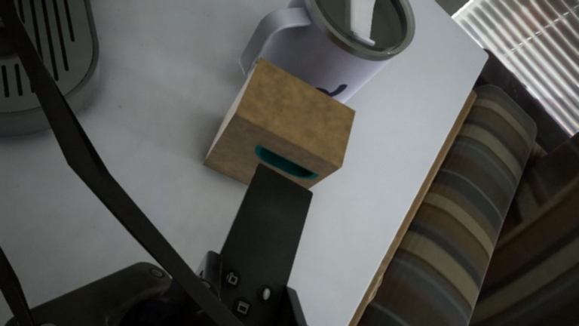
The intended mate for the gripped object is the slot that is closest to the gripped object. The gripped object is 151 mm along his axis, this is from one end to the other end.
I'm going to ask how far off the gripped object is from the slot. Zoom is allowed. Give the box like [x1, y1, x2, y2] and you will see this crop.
[150, 36, 440, 326]
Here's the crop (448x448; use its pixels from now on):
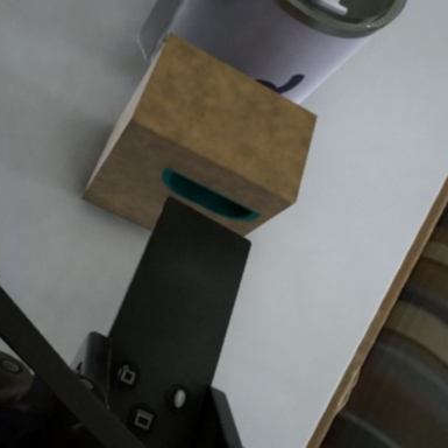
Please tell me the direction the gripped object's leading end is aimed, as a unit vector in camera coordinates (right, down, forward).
[0.27, -0.73, 0.63]
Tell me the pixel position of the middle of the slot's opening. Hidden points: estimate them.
[207, 198]
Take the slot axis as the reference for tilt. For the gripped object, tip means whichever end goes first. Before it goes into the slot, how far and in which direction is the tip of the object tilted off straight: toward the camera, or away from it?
9° away from the camera
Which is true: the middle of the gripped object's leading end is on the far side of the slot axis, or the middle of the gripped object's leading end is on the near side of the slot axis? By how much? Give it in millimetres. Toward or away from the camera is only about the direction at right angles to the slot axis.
near side, 11.0 mm
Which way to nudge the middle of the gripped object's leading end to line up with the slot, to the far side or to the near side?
far side
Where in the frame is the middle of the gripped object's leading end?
[204, 225]
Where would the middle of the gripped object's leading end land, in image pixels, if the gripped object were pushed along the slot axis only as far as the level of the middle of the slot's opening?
[216, 188]
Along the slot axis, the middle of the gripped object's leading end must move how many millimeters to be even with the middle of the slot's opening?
18.0 mm
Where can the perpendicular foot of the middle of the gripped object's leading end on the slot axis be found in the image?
[194, 235]
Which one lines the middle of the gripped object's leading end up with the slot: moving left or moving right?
left
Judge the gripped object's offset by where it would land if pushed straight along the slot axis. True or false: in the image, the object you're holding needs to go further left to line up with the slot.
True
